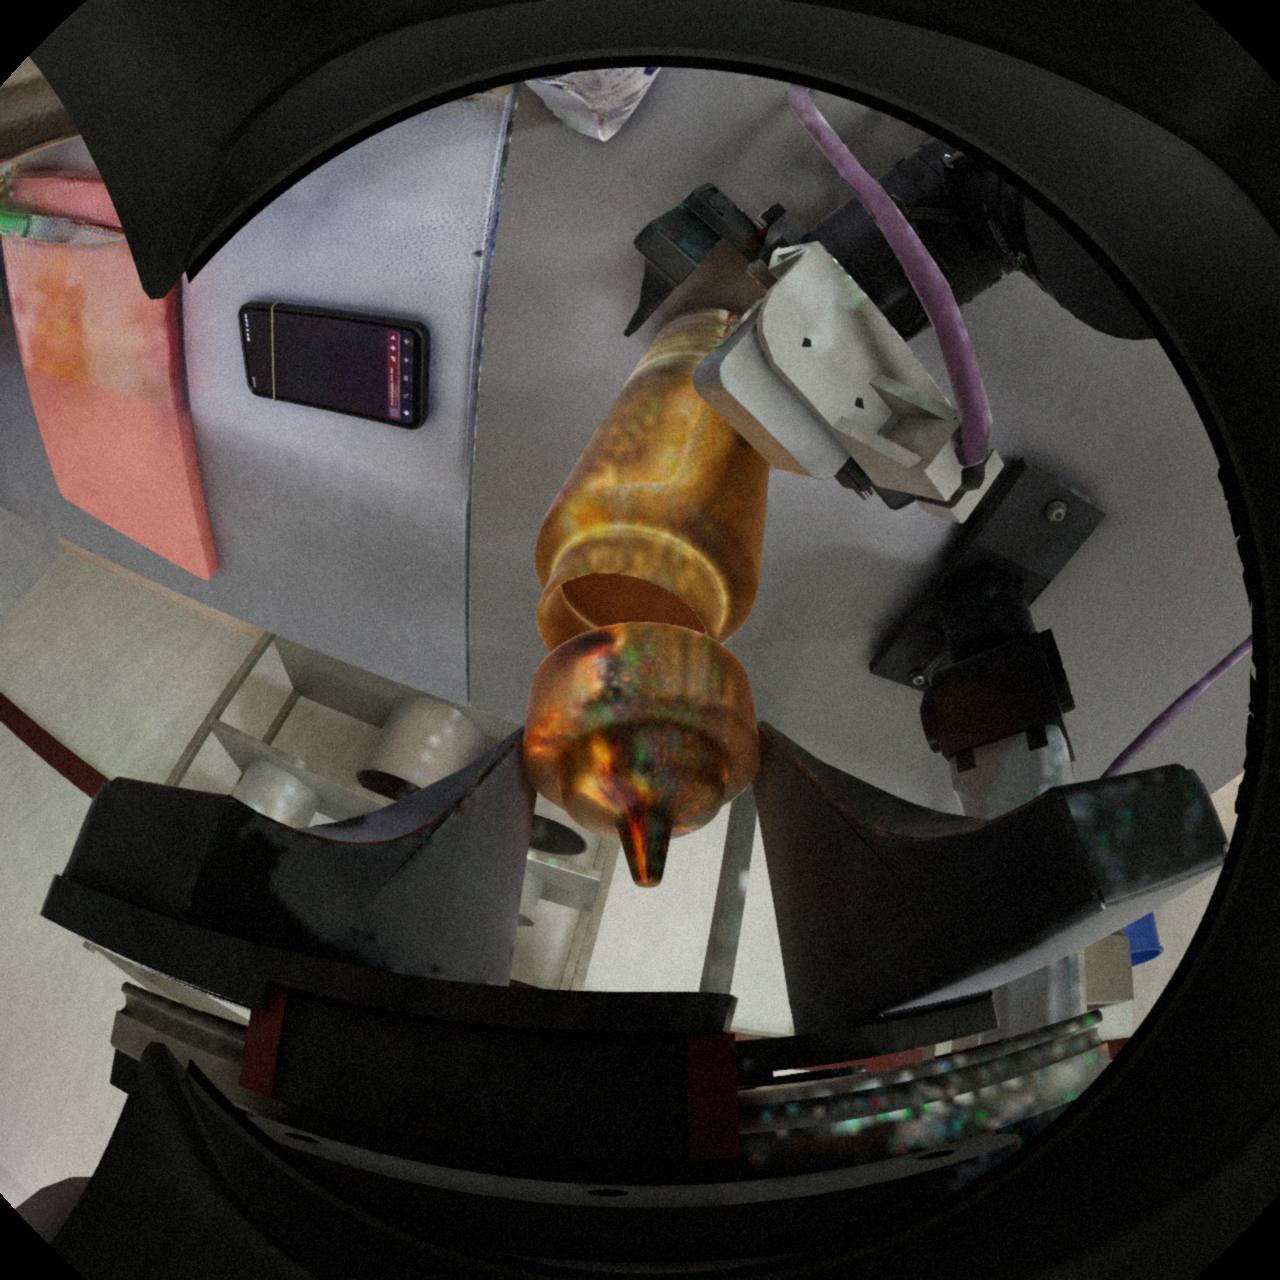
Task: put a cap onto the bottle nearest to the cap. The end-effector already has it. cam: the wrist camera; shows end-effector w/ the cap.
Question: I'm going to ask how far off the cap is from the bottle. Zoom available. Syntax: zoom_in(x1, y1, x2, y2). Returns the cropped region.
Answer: zoom_in(410, 430, 980, 1000)
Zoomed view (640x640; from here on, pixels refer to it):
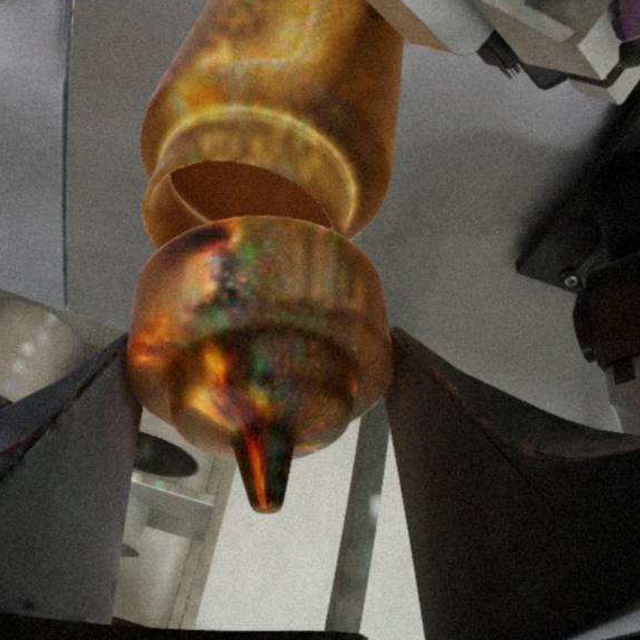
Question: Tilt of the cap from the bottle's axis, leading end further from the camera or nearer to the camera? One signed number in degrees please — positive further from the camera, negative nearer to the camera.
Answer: +6
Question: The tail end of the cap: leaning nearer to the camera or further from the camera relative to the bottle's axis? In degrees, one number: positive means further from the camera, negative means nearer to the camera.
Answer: -6
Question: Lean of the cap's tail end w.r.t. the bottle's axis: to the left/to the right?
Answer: Right
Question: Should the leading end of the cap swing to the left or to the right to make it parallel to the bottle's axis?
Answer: Right
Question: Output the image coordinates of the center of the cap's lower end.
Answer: [258, 306]
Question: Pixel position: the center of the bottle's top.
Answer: [239, 237]
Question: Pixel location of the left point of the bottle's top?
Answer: [140, 207]
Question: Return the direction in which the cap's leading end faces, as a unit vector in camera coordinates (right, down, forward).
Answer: [-0.02, -0.69, 0.72]
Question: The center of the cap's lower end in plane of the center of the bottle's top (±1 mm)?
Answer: No
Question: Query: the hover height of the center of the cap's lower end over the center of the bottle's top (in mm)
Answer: 18.1
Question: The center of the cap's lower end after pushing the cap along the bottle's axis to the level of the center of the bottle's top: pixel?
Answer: [274, 248]
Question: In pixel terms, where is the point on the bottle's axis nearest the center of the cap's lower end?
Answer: [220, 294]
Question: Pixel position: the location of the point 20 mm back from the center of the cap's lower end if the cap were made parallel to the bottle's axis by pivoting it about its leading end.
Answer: [238, 380]
